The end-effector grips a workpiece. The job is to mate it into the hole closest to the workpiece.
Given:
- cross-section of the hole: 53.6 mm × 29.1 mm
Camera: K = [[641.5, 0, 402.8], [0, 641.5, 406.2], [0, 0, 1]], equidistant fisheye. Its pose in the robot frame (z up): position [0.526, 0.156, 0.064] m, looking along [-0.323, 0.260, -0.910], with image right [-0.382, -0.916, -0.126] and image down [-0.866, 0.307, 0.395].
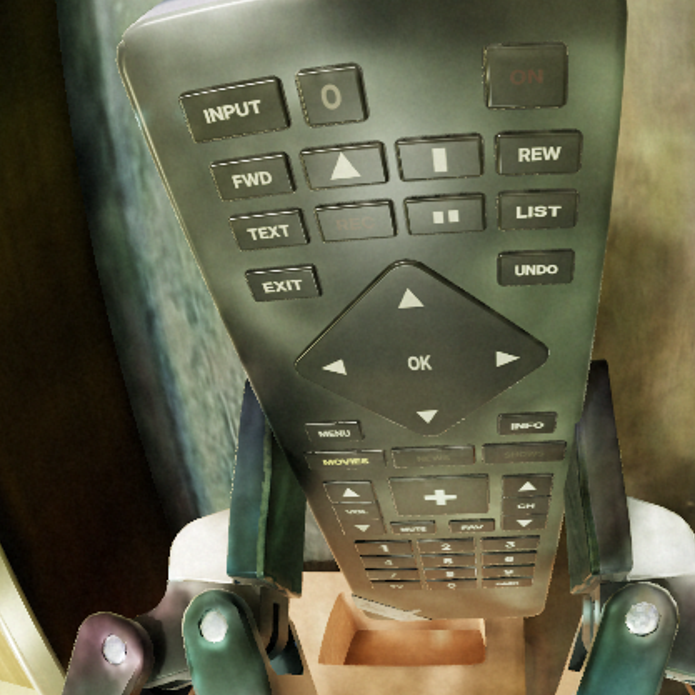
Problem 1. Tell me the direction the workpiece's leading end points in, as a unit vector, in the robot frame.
[-0.83, 0.28, -0.49]
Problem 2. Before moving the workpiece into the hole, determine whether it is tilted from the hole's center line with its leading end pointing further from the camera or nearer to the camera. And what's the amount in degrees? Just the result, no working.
Further, 13°
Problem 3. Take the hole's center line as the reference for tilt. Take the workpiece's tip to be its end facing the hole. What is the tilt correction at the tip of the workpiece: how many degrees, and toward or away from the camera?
13° toward the camera
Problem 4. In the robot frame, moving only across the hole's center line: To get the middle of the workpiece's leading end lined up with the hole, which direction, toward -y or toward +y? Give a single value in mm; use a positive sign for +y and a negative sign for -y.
17.8
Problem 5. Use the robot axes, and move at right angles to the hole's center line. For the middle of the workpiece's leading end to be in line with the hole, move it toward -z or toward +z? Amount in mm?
+z, 2.4 mm
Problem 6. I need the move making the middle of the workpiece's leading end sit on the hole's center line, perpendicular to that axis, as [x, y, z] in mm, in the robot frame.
[4.3, 17.8, 2.4]
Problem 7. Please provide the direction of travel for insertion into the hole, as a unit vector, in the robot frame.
[-0.92, 0.26, -0.29]
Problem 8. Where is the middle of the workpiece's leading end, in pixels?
(453, 579)
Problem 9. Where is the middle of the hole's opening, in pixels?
(403, 627)
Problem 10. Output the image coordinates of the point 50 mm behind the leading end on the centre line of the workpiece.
(442, 496)
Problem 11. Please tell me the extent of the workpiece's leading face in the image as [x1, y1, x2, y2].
[371, 537, 536, 621]
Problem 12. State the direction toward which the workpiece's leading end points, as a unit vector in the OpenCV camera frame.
[0.12, 0.61, 0.78]
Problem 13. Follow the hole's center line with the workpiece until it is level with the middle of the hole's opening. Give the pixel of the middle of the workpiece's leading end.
(459, 620)
